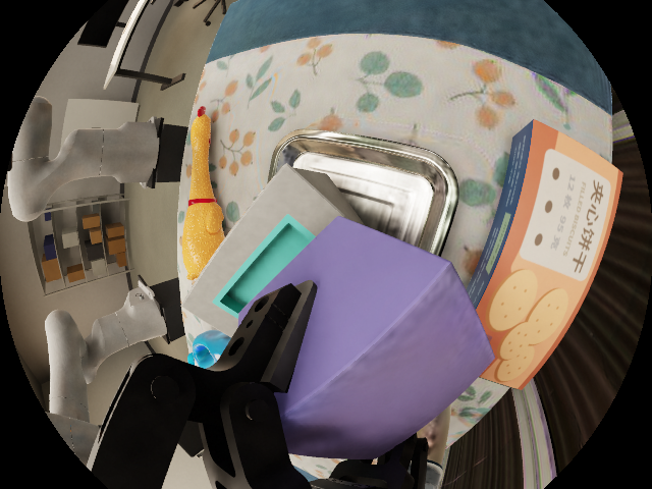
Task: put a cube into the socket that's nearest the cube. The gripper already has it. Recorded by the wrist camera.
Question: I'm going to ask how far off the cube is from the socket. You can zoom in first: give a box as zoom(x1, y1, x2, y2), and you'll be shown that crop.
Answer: zoom(180, 119, 550, 489)
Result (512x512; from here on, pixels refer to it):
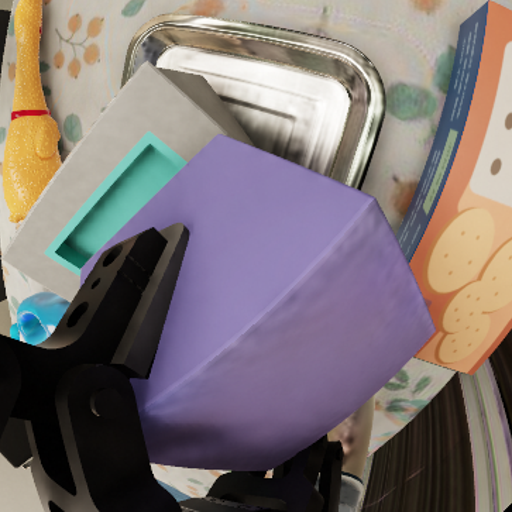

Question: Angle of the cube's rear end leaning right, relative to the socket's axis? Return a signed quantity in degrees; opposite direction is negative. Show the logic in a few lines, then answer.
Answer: Leading end at (211,256)
50 mm back along its center line: (273,345)
If it were straight, that would be at (261,353)
The difference has a component of 13.4 px right
At about 3.81 px/mm, that's 13.4 / 3.81 = 3.5 mm
Its rear end leans asin(3.5 / 50) = 4° that way, so its leading end points left
Final answer: 4

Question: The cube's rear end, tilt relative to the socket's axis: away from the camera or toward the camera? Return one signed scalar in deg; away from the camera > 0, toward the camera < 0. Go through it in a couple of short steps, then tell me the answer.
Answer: Leading end at (211,256)
50 mm back along its center line: (273,345)
If it were straight, that would be at (261,353)
The difference has a component of 2.7 px toward the camera
At about 2.08 px/mm, that's 2.7 / 2.08 = 1.3 mm
Its rear end leans asin(1.3 / 50) = 1° that way, so its leading end points away from the camera
Final answer: -1

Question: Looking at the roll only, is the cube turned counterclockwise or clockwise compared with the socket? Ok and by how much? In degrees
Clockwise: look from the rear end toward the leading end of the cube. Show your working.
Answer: Across its leading end, its midline runs from (152,314) to (273,192)
Matched to the socket, that would run from (157,317) to (269,188)
So it's rolled about 4° clockwise
Final answer: clockwise, 4 deg

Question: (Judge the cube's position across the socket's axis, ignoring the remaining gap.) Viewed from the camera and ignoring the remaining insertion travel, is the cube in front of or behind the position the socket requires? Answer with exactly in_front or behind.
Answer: in_front
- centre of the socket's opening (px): (157,243)
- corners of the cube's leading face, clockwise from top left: (213,126), (315,240), (210,345), (79,268)
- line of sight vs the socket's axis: 31 deg
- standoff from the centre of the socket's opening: 31.2 mm
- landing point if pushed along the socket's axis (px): (194,221)
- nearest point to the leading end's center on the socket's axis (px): (166,282)
